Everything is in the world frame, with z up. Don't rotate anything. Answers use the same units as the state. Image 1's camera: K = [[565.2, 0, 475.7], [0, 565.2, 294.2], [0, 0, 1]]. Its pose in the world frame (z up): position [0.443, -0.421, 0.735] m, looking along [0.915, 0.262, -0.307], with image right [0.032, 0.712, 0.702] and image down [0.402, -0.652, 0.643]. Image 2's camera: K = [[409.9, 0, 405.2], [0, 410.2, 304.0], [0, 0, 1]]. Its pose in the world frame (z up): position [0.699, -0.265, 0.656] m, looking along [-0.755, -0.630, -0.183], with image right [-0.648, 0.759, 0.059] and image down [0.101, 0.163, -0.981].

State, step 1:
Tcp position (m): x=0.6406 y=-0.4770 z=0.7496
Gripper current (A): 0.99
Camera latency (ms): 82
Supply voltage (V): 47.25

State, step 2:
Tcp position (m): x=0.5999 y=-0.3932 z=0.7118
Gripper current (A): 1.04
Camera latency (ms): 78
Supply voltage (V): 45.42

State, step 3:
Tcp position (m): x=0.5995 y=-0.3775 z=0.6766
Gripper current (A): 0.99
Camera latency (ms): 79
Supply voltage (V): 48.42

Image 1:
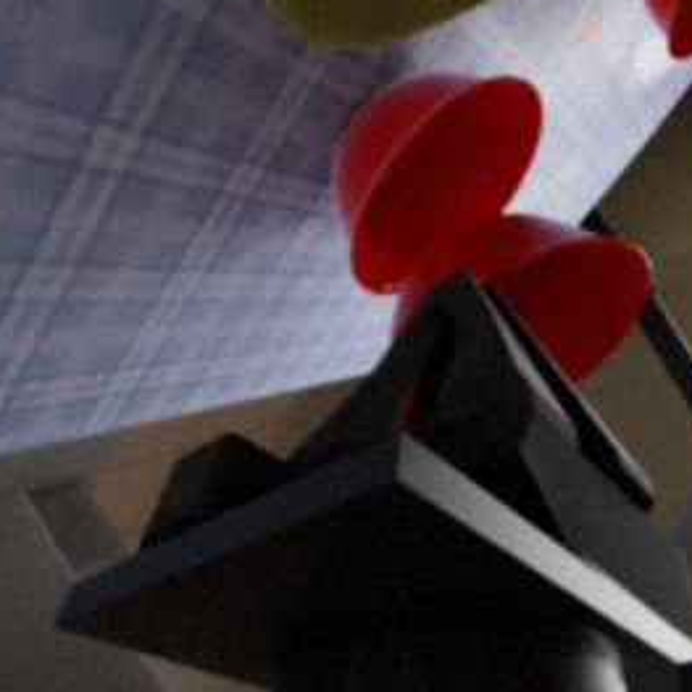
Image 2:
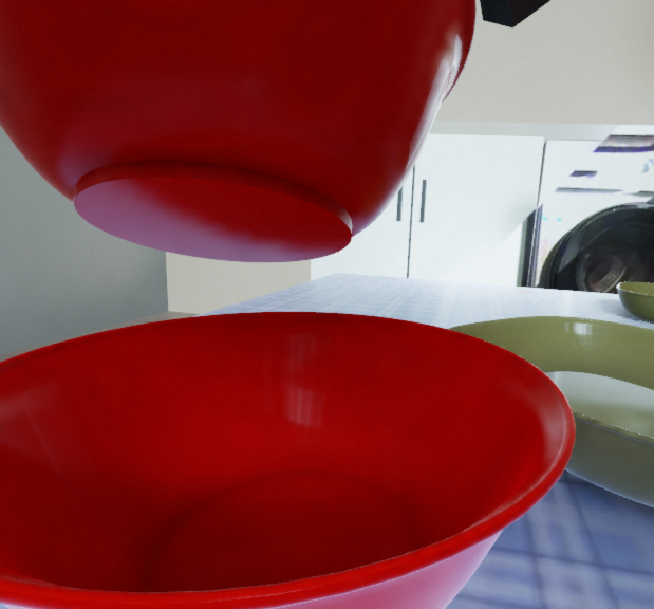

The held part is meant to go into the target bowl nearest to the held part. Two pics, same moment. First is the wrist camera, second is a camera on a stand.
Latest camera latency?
79 ms
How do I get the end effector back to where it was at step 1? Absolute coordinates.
x=0.6406 y=-0.4770 z=0.7496
